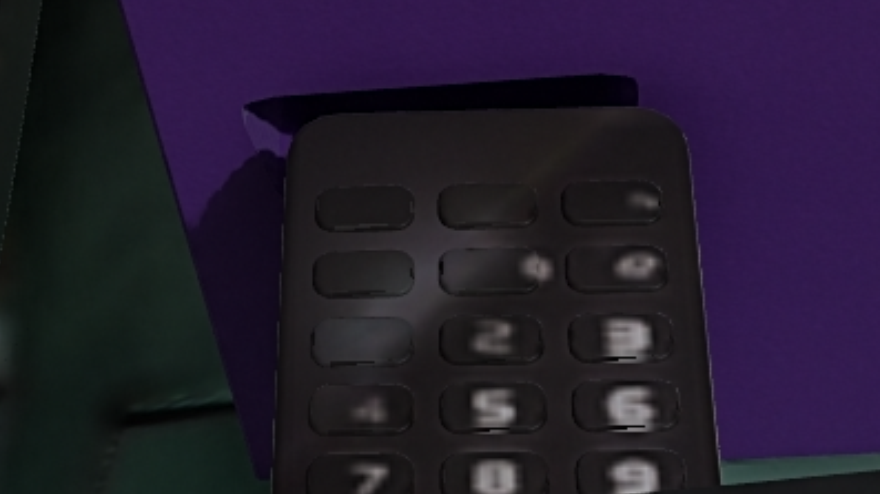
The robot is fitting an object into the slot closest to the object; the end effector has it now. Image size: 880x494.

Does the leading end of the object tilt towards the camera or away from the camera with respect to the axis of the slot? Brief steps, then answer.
If it were straight, the object would be seen about 45° from end-on
It's seen about 50° from end-on
Its rear end leans 50 - 45 = 5° away from the camera, so its leading end points towards the camera
So: towards
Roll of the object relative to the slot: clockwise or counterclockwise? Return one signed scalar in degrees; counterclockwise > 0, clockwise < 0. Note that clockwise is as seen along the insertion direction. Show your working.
Across its leading end, its midline runs from [311, 160] to [661, 152]
Matched to the slot, that would run from [312, 169] to [661, 143]
So it's rolled about 5° clockwise
So: -5
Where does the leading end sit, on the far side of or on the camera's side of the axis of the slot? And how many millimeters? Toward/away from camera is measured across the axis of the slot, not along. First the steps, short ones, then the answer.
Leading end at [485, 156], slot at [444, 148]
Gap along the axis ≈ 3.4 mm
Pushed straight in, it lands at [485, 135]
Its miss has a component of 13.3 px towards the camera
Scale that way ≈ 6.01 px/mm
Offset = 13.3 / 6.01 = 2.2 mm
So: 2.2 mm to the camera's side
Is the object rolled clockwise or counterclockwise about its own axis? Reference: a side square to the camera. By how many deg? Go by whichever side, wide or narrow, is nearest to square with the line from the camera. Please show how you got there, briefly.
Across its leading end, its midline runs from [311, 160] to [661, 152]
Square to the camera, that would run from [311, 162] to [661, 150]
So it's rolled about 1° clockwise
So: 1 degree clockwise
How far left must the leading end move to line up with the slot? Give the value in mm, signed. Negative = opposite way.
4.9
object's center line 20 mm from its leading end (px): [488, 293]
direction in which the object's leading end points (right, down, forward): [0.02, -0.84, 0.55]
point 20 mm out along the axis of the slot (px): [441, 274]
